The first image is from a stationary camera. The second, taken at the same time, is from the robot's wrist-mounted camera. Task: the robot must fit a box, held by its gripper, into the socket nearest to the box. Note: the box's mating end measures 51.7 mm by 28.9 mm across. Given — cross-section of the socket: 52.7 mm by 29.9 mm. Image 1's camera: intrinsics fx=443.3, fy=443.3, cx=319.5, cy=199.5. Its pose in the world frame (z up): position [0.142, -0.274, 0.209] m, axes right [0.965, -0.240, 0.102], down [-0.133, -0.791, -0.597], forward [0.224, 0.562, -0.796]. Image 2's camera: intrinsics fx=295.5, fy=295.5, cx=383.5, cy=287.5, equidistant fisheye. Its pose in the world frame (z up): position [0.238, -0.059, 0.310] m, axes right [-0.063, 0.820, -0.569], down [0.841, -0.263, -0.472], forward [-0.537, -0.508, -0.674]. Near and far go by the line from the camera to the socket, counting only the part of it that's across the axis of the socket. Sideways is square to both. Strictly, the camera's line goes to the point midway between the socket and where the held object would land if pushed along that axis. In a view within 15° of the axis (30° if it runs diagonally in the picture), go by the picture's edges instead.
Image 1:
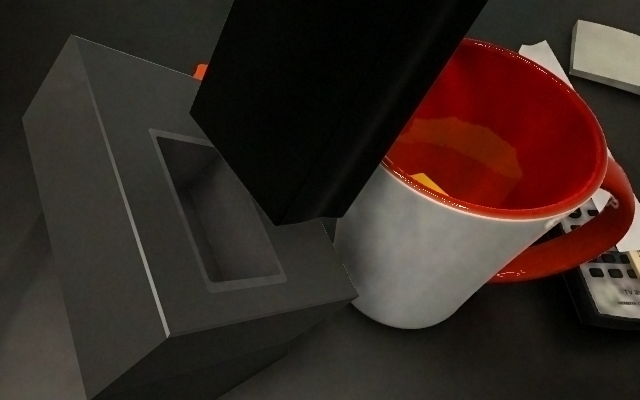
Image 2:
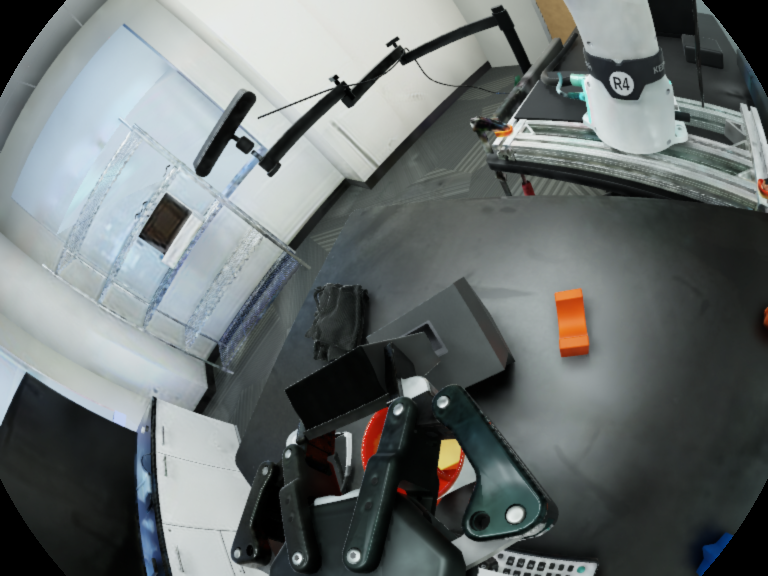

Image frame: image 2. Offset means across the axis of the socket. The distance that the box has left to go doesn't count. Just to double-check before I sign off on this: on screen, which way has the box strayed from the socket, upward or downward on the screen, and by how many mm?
Downward, 3.3 mm
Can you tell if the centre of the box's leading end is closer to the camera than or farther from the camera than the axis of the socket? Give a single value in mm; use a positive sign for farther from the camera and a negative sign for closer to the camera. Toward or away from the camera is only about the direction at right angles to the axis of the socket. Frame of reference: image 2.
-0.5
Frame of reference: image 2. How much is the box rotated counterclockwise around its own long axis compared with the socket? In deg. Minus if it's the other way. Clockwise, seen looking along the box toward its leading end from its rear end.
1
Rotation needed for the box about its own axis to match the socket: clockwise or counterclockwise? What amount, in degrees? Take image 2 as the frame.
1 degree clockwise
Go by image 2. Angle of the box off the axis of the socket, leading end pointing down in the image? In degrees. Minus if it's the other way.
5
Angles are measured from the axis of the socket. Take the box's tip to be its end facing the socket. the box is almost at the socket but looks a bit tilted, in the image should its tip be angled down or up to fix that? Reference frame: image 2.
its tip should be angled up.
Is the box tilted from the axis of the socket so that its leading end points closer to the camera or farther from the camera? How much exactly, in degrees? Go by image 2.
15 degrees farther
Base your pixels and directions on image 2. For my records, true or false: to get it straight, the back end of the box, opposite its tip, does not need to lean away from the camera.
False
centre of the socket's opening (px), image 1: [219, 206]
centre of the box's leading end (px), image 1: [263, 166]
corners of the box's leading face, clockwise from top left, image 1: [185, 114], [256, 121], [343, 219], [273, 229]
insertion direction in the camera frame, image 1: [-0.69, 0.57, 0.46]
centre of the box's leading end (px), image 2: [407, 360]
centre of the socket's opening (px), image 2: [413, 349]
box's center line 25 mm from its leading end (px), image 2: [398, 365]
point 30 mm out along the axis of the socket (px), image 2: [399, 362]
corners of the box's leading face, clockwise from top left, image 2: [374, 359], [424, 330], [441, 360], [390, 388]
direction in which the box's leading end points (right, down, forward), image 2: [0.35, 0.09, 0.93]
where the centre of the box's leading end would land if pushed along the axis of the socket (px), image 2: [415, 352]
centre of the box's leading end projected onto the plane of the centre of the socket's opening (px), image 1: [225, 203]
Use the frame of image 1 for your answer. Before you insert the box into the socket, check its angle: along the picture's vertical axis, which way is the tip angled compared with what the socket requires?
Down
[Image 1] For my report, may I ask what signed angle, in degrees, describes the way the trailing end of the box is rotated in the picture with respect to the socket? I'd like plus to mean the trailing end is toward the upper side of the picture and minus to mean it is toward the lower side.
+16°
